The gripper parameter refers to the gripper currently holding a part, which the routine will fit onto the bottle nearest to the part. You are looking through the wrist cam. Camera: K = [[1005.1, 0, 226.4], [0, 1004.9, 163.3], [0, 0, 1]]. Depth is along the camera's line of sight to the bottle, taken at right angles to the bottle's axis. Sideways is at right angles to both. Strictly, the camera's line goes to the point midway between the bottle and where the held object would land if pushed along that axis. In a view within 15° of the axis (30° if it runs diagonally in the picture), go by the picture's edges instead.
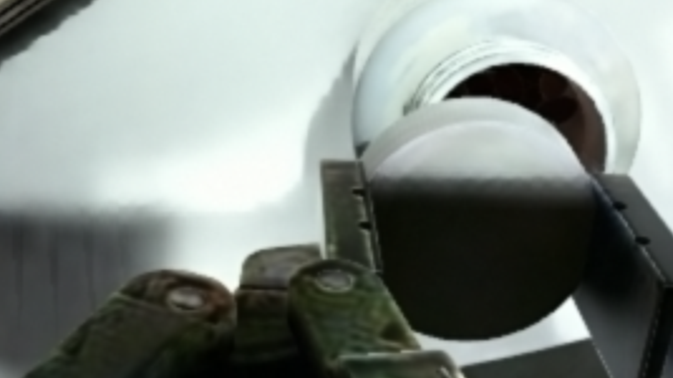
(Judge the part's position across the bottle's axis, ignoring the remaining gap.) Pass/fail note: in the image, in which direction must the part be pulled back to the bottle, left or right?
Right
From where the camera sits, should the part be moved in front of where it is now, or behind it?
in front
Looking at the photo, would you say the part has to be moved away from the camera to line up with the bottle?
No
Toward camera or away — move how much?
2.9 mm toward the camera.
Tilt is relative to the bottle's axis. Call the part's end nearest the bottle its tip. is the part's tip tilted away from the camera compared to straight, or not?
no
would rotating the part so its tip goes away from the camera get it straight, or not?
yes
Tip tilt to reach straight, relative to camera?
11° away from the camera.
